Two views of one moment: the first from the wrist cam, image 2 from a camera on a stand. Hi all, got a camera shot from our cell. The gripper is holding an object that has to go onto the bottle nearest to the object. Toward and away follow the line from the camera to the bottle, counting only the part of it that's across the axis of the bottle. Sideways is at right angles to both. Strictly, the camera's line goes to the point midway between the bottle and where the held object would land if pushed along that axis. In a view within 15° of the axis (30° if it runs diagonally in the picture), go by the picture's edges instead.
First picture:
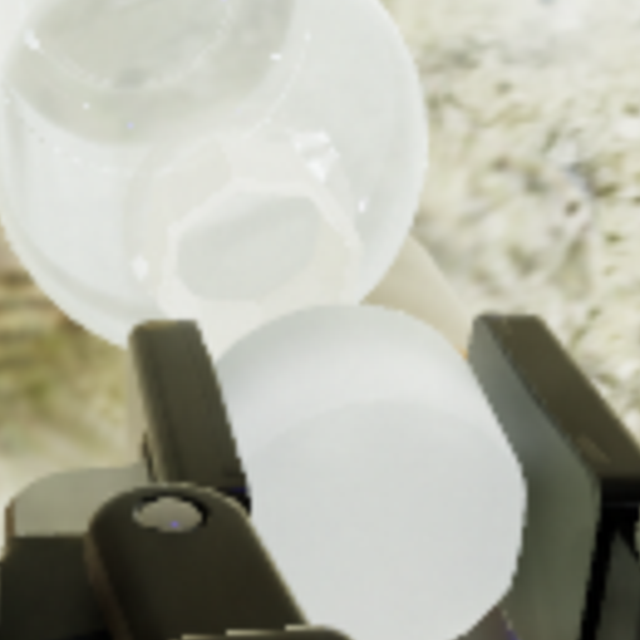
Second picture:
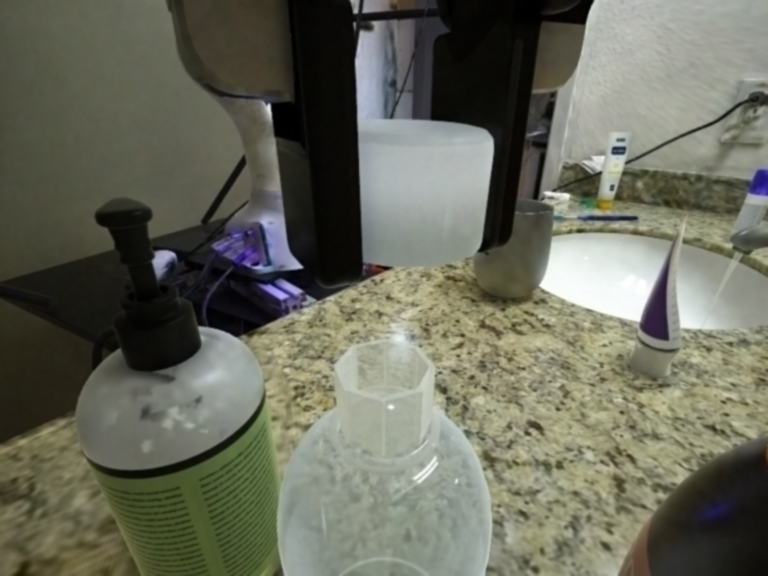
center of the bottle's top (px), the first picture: [260, 275]
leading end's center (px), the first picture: [330, 437]
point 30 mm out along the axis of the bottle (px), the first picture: [310, 387]
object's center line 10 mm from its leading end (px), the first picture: [351, 491]
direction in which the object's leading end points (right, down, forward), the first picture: [0.00, -0.46, 0.89]
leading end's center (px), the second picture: [403, 235]
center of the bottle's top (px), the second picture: [384, 366]
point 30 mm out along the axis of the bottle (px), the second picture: [385, 244]
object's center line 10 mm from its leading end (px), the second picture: [406, 182]
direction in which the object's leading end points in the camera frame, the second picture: [-0.02, 0.88, 0.48]
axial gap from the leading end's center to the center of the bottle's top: 32.7 mm
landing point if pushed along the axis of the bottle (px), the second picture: [400, 374]
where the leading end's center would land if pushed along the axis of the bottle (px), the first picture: [274, 308]
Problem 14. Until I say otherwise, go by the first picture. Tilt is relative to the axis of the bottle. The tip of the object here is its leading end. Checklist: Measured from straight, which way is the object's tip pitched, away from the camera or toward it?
The tip is pitched 3° toward the camera.
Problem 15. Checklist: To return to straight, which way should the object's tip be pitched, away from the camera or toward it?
The tip should be pitched 3° away from the camera.
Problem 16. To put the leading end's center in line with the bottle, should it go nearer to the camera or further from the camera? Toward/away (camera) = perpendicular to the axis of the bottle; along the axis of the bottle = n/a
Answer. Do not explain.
nearer
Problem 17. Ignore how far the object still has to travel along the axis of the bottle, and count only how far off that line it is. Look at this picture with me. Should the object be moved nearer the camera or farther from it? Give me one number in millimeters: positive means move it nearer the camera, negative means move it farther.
+4.5 mm
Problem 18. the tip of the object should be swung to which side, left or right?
left
